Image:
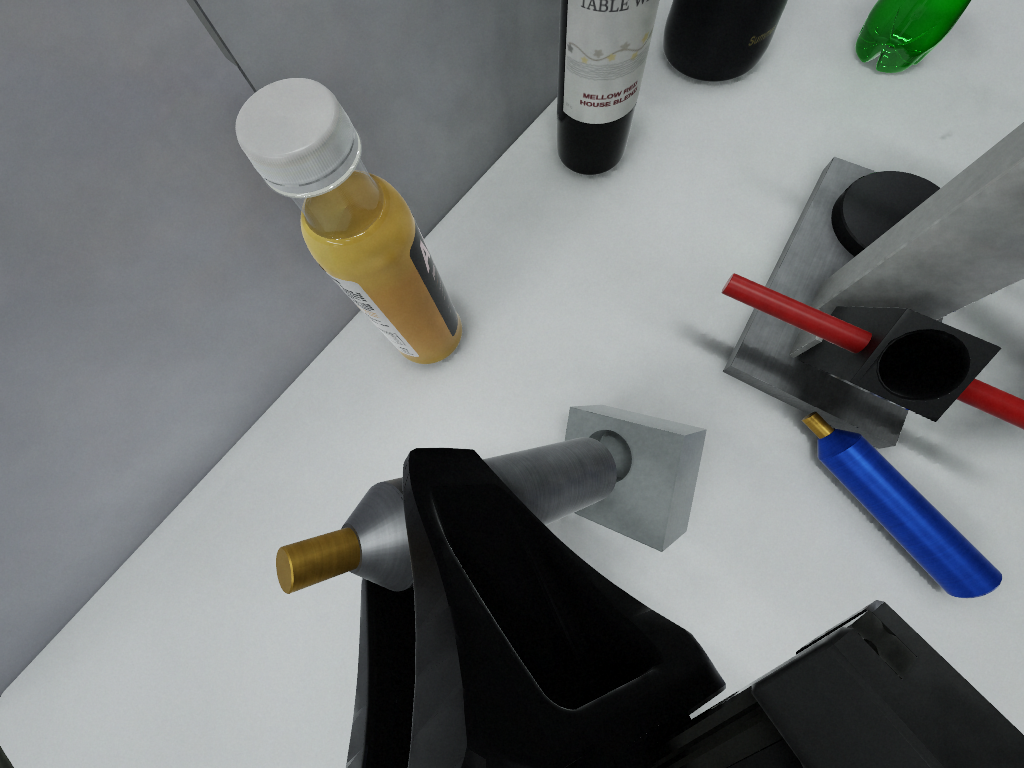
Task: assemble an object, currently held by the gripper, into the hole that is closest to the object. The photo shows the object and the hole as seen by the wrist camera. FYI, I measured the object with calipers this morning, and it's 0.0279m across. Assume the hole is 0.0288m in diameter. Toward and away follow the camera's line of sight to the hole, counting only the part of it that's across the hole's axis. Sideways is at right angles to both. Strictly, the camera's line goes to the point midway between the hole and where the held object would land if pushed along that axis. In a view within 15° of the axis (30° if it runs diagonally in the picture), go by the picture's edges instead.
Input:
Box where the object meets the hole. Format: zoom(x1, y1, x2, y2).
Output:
zoom(420, 300, 710, 590)
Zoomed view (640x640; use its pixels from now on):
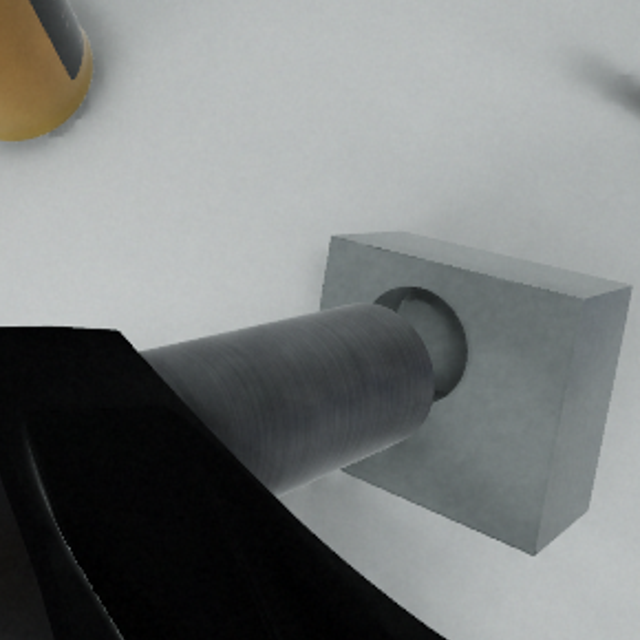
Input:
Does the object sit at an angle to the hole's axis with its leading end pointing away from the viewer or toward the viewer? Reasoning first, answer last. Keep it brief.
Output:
If it were straight, the object would be seen about 31° from end-on
It's seen about 34° from end-on
Its rear end leans 34 - 31 = 3° away from the viewer, so its leading end points toward the viewer
Answer: Toward
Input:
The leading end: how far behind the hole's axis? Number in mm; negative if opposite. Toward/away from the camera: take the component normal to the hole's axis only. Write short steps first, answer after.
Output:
Leading end at (374, 371), hole at (411, 345)
Gap along the axis ≈ 43.4 mm
Pushed straight in, it lands at (465, 344)
Its miss has a component of 51.3 px toward the viewer
Scale that way ≈ 3.77 px/mm
Offset = 51.3 / 3.77 = 13.6 mm
Answer: -13.6
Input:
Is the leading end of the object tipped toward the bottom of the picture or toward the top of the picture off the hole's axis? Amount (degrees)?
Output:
1° up
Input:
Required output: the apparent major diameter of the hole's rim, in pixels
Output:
121
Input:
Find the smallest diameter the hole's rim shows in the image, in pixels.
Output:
104
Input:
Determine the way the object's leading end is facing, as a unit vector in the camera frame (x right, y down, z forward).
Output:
[0.68, -0.03, 0.74]
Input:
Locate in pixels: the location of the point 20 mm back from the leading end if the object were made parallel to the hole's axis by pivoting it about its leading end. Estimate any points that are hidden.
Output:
(320, 388)
